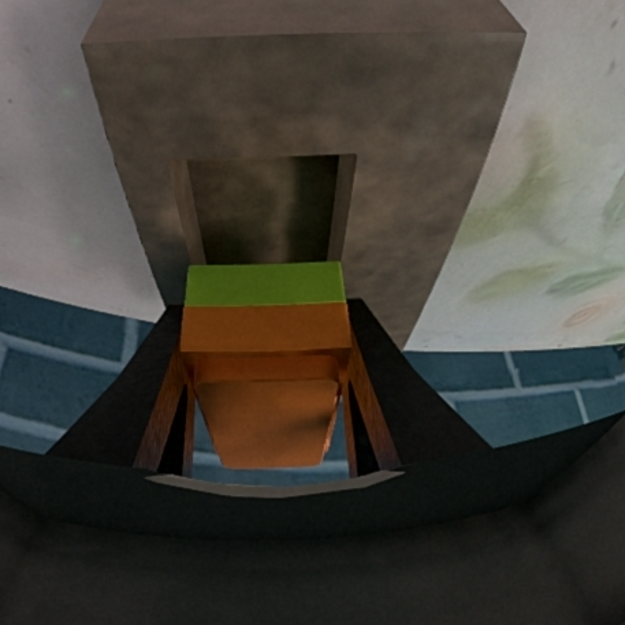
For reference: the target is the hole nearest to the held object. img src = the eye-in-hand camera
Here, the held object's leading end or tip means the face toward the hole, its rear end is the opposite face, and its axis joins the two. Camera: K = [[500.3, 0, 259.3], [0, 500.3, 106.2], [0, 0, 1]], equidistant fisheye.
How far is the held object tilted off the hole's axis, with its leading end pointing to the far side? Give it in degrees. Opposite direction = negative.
5.9

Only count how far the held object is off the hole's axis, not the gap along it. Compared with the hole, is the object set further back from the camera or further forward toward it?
Further back

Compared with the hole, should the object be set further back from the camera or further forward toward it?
Further forward
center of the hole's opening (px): (266, 264)
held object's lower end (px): (268, 342)
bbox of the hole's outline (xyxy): [166, 153, 357, 330]
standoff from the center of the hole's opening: 6 mm
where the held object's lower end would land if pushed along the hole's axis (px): (267, 322)
